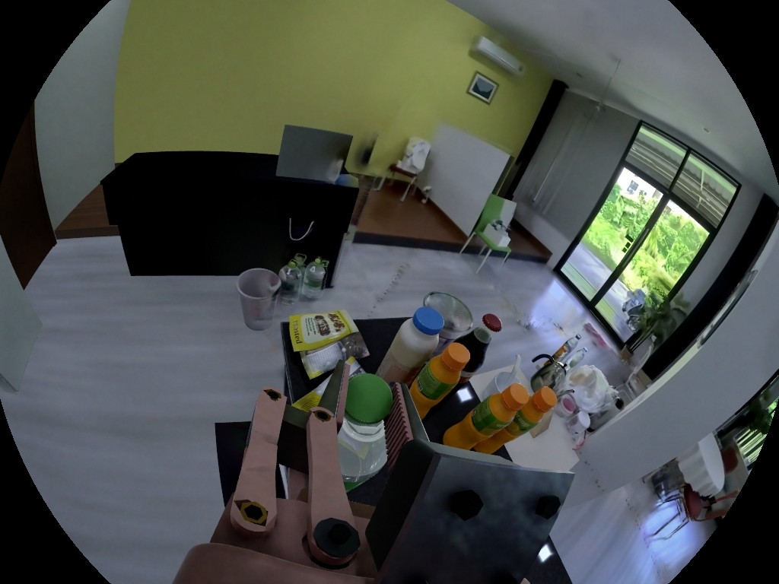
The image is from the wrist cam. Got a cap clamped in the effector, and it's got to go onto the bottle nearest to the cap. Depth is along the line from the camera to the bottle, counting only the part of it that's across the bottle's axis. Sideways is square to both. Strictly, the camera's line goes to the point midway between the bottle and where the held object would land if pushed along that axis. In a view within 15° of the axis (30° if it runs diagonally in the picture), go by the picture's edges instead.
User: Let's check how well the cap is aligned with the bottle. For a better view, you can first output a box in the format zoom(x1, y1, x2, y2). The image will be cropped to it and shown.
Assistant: zoom(290, 360, 400, 470)
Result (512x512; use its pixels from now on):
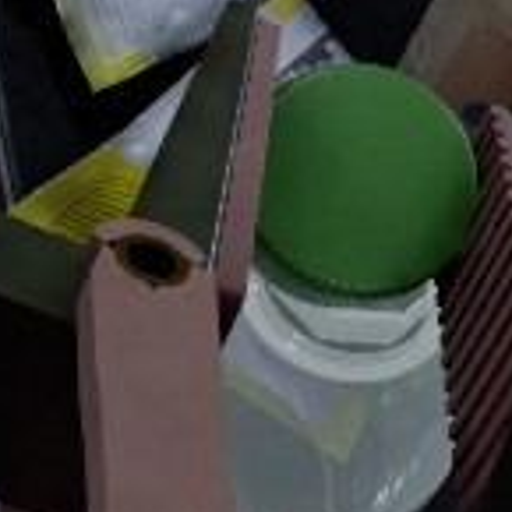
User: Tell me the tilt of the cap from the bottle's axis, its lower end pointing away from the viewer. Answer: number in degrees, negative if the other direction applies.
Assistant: 13.1
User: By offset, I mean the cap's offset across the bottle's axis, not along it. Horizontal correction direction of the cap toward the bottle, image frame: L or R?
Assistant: R
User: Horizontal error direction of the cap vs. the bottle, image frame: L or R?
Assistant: L
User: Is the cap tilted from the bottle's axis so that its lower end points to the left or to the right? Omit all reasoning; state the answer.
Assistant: left
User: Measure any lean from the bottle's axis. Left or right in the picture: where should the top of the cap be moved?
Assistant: Left
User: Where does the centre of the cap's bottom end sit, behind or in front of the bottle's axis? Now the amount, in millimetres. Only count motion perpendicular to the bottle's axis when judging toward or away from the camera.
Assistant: 0.5 mm behind
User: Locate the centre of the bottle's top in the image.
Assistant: x=369, y=240
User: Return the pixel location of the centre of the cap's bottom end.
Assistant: x=338, y=194
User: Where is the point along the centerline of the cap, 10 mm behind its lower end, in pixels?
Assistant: x=360, y=178
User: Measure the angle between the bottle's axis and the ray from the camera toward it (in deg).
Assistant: 28.9
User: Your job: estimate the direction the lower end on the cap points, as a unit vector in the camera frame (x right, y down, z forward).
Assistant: [-0.34, 0.52, 0.78]
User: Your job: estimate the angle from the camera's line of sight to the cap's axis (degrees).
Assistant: 18.3
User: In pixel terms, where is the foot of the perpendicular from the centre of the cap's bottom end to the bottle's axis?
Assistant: x=381, y=223
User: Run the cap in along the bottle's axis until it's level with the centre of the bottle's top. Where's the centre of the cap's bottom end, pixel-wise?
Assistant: x=328, y=211
